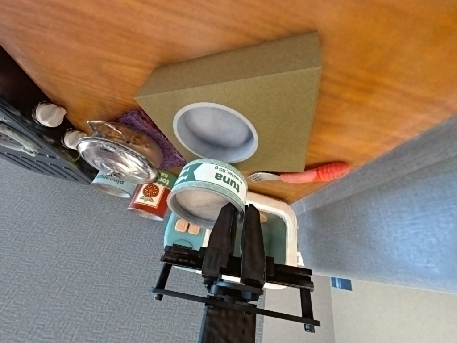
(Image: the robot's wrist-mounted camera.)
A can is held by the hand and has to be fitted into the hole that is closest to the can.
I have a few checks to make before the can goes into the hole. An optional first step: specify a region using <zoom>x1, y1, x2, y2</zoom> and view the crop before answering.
<zoom>140, 80, 310, 250</zoom>
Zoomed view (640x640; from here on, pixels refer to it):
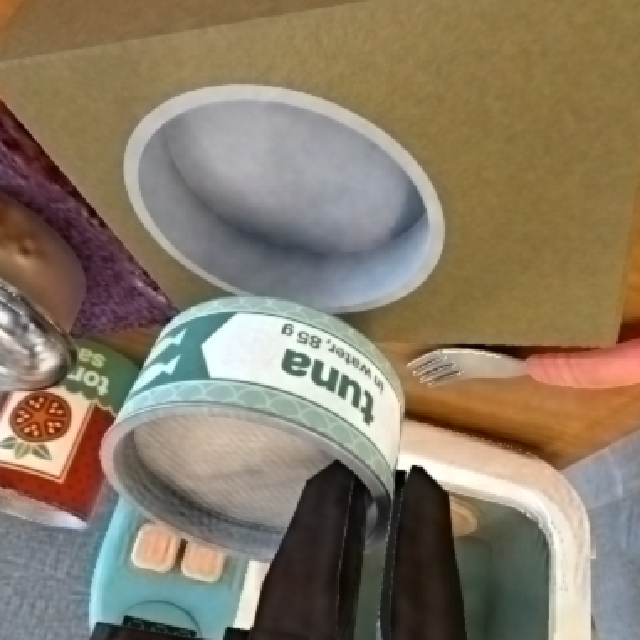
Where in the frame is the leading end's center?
[278, 388]
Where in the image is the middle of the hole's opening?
[283, 223]
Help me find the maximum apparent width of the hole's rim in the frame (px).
301 px
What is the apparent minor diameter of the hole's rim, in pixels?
193 px
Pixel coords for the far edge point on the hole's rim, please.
[266, 298]
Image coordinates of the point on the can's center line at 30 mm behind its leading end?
[246, 492]
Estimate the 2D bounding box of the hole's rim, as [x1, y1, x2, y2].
[138, 100, 428, 306]
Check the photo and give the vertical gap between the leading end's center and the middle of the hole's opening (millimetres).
27.8 mm
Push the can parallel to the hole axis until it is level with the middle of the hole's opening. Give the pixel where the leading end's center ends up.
[302, 298]
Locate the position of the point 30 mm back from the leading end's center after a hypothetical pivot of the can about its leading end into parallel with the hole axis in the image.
[248, 504]
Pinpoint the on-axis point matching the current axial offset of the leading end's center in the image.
[253, 323]
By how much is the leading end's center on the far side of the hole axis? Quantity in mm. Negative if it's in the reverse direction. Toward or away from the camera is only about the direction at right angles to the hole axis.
29.2
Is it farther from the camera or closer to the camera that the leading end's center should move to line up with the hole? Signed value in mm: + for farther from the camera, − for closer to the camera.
-29.2
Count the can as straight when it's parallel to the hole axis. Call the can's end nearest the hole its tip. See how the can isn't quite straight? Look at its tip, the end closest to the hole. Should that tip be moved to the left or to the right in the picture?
Left
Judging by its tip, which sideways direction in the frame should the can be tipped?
Left
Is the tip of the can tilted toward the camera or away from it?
away
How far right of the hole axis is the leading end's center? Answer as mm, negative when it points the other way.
9.6
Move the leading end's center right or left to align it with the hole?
Left
